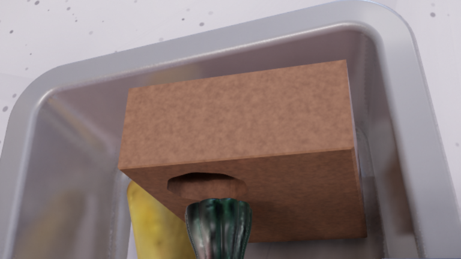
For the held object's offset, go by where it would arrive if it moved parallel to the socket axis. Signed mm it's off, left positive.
-4.4 mm

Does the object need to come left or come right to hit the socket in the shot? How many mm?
Left, 4.4 mm

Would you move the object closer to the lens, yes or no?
No

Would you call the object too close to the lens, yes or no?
Yes
